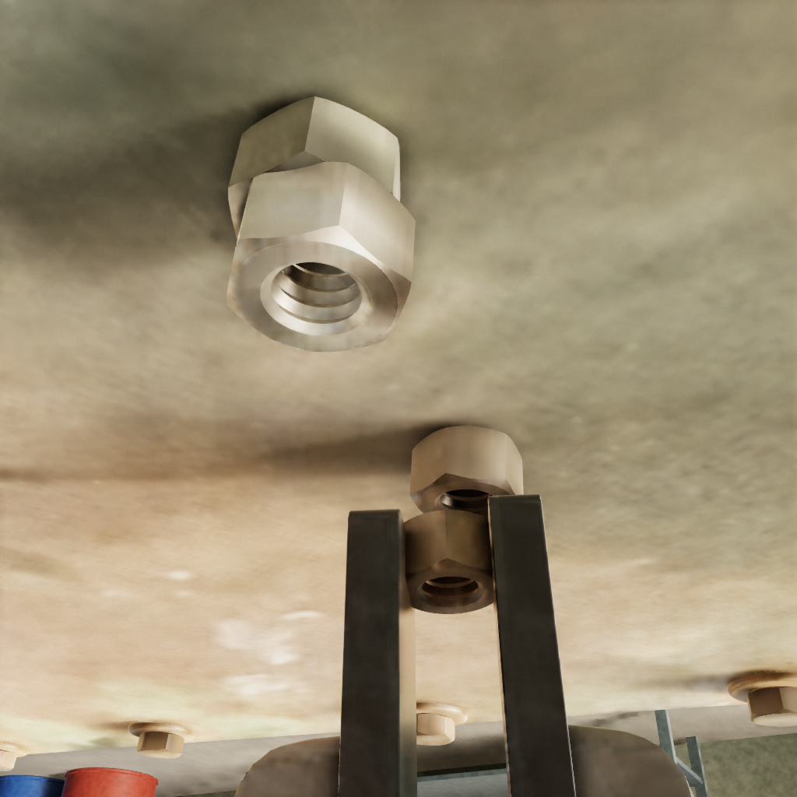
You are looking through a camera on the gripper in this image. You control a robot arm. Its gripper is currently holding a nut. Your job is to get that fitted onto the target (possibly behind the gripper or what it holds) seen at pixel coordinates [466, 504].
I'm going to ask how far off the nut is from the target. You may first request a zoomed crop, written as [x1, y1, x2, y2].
[320, 410, 610, 700]
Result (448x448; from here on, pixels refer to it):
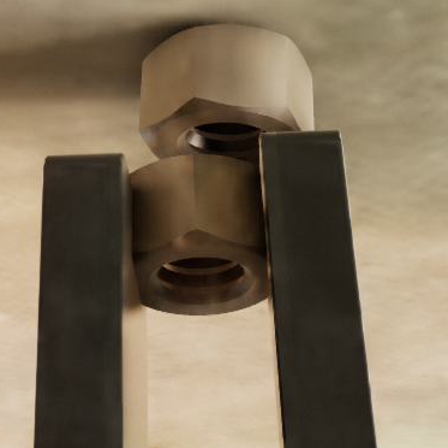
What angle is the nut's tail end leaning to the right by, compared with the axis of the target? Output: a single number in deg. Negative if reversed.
3
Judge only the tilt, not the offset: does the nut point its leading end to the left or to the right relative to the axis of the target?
left
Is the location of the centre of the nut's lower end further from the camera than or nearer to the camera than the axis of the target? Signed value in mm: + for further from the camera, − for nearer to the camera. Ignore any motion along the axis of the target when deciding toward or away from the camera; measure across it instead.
3.5
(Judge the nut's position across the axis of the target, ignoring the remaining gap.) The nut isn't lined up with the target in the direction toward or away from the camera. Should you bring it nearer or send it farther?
Nearer
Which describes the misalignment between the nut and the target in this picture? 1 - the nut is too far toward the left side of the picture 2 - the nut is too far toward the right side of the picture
1
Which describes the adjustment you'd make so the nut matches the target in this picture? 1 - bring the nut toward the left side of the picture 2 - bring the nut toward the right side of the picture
2
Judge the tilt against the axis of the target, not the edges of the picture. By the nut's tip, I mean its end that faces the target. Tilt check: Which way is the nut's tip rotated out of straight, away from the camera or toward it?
The tip is rotated 5° away from the camera.
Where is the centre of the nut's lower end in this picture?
(197, 193)
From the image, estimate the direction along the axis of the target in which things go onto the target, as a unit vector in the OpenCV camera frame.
[0.06, -0.82, 0.57]
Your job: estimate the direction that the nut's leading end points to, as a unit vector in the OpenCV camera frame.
[0.00, -0.77, 0.64]
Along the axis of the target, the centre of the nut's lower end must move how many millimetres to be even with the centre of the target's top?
3.1 mm
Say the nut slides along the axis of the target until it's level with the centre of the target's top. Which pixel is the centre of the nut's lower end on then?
(197, 162)
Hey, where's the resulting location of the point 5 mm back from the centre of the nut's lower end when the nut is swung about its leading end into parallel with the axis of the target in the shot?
(196, 245)
